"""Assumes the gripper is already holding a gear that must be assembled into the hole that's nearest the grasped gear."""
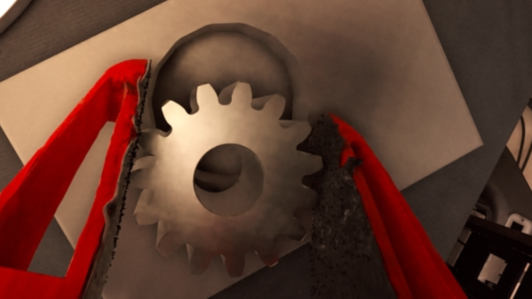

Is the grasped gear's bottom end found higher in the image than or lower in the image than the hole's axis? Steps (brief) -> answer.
Leading end at (215, 165), hole at (230, 104)
Gap along the axis ≈ 1.4 mm
Pushed straight in, it lands at (215, 164)
Its miss has a component of 59.4 px toward the bottom of the picture
Scale that way ≈ 3.58 px/mm
Offset = 59.4 / 3.58 = 16.6 mm
Final answer: Lower

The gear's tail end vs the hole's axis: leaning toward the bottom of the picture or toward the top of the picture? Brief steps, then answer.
Leading end at (215, 165)
20 mm back along its center line: (225, 176)
If it were straight, that would be at (223, 180)
The difference has a component of 4.6 px toward the top of the picture
At about 4.38 px/mm, that's 4.6 / 4.38 = 1.1 mm
Its tail end leans asin(1.1 / 20) = 3° that way, so its leading end points toward the bottom of the picture
Final answer: Up

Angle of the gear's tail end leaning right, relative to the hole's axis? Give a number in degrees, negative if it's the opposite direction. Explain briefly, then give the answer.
Leading end at (215, 165)
20 mm back along its center line: (225, 176)
If it were straight, that would be at (223, 180)
The difference has a component of 2.6 px right
At about 4.41 px/mm, that's 2.6 / 4.41 = 0.6 mm
Its tail end leans asin(0.6 / 20) = 2° that way, so its leading end points left
Final answer: 2

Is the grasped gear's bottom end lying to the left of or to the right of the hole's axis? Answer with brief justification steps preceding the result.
Leading end at (215, 165), hole at (230, 104)
Gap along the axis ≈ 1.4 mm
Pushed straight in, it lands at (215, 164)
Its miss has a component of 15.6 px left
Scale that way ≈ 3.58 px/mm
Offset = 15.6 / 3.58 = 4.4 mm
Final answer: Left

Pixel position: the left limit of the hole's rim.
(147, 105)

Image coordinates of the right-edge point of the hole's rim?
(309, 104)

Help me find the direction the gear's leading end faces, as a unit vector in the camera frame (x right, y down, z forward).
[-0.15, -0.02, 0.99]

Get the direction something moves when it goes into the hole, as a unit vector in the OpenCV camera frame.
[-0.12, -0.07, 0.99]

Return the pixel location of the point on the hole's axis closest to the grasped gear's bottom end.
(231, 104)
